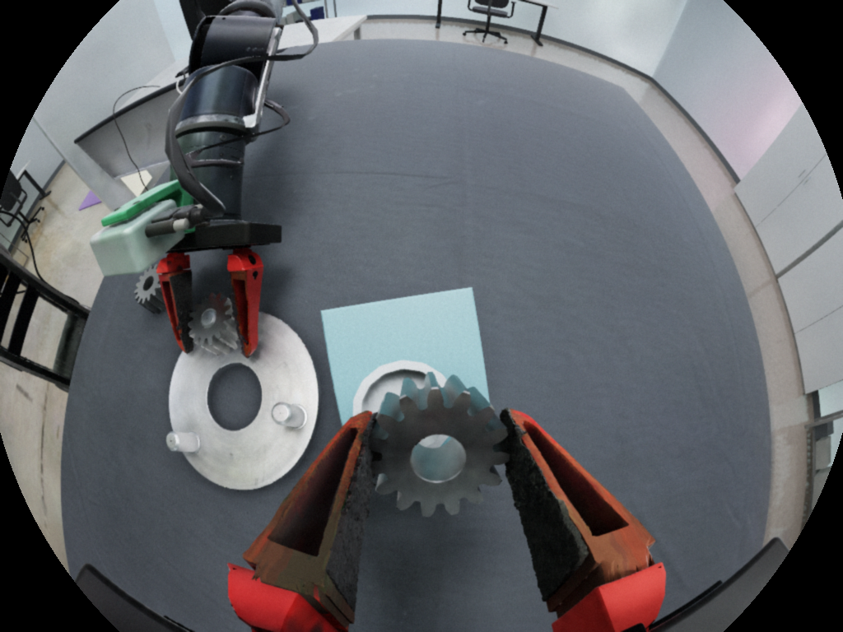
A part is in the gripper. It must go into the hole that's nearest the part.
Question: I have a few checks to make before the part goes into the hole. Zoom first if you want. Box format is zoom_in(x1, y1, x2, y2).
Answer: zoom_in(280, 280, 540, 540)
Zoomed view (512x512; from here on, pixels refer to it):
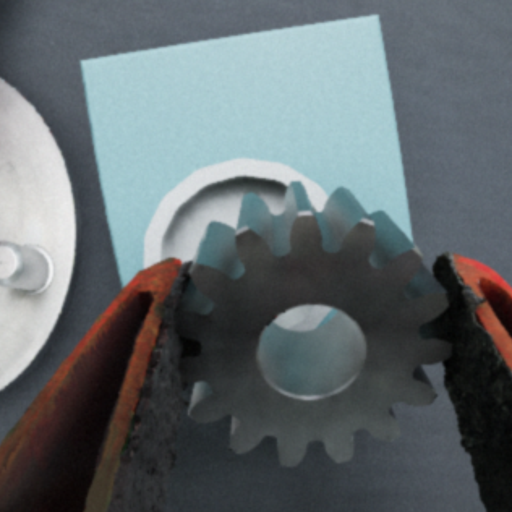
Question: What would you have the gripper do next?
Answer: Tilt the part's tail end 6.1° to the right, pivoting on its leading end. Move the part 0.008 m to the left and 0.004 m further from the camera. Then slide it straight in.
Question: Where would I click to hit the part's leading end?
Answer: (301, 293)
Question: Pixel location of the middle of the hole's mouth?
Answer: (247, 261)
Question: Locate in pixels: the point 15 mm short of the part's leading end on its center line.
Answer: (306, 325)
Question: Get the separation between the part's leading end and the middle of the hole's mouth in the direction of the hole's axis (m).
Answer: 0.047
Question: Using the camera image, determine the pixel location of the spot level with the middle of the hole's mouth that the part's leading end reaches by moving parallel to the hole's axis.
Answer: (272, 235)
